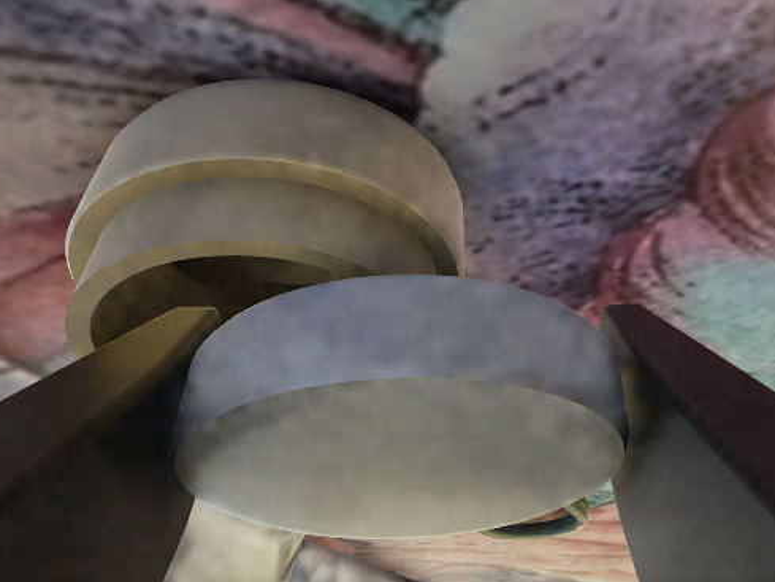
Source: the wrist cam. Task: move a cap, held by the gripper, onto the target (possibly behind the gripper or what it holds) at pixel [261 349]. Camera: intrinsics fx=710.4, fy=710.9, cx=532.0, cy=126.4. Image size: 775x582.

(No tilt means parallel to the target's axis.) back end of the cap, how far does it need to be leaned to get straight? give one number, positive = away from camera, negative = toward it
-3°
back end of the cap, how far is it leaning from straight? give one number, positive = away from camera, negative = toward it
+3°
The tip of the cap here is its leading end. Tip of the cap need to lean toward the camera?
No
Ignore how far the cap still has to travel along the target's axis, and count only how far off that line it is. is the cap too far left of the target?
no
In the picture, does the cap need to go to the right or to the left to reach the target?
It needs to go to the left.
